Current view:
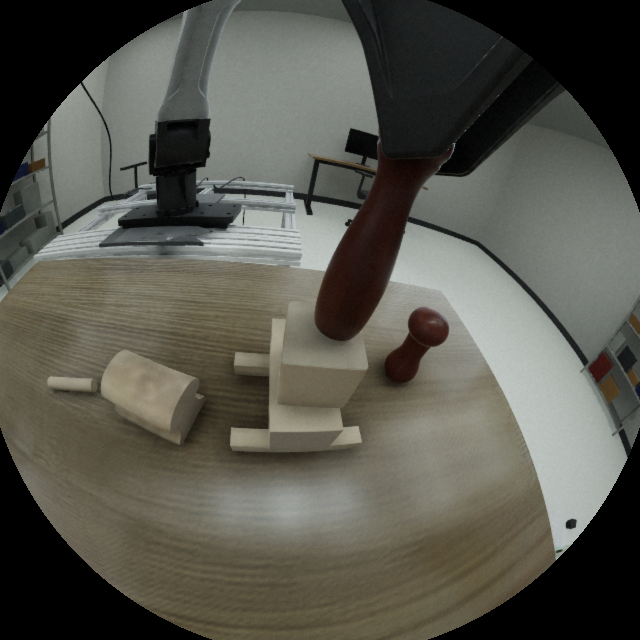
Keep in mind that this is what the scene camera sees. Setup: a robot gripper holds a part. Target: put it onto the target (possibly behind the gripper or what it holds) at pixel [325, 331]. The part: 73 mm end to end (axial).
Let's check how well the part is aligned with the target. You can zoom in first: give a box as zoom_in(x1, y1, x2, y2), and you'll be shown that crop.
zoom_in(100, 80, 480, 460)
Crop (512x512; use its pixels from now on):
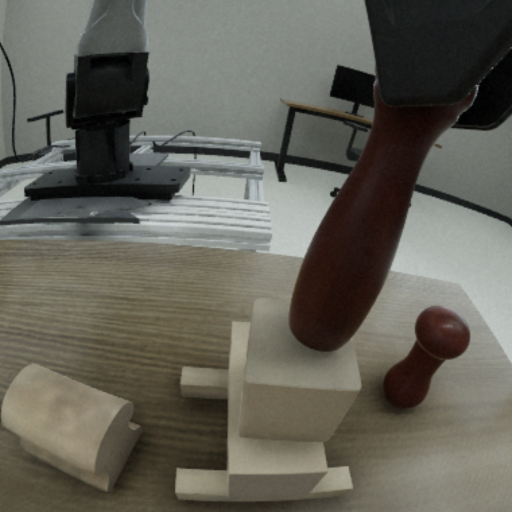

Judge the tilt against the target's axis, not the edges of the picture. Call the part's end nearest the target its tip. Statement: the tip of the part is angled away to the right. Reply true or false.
false

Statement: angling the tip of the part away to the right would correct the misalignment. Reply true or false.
true

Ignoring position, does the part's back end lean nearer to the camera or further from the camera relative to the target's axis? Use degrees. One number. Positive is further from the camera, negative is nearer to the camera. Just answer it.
-3

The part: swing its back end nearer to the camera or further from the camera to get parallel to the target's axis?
Further

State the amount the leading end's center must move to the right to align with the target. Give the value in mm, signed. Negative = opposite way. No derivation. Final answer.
-2.8

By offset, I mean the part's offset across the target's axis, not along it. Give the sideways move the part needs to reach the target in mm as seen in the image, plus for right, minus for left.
-2.8 mm

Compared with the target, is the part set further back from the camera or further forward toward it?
Further back

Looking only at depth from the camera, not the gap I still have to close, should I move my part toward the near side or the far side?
Toward the near side.

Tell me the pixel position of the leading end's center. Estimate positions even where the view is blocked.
[318, 328]

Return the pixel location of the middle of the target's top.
[303, 339]

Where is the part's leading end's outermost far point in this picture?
[324, 308]

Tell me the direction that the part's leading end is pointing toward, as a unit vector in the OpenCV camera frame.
[-0.25, 0.67, 0.70]

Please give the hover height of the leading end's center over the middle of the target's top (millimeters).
1.8 mm

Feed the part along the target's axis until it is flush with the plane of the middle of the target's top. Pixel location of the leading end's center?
[316, 333]
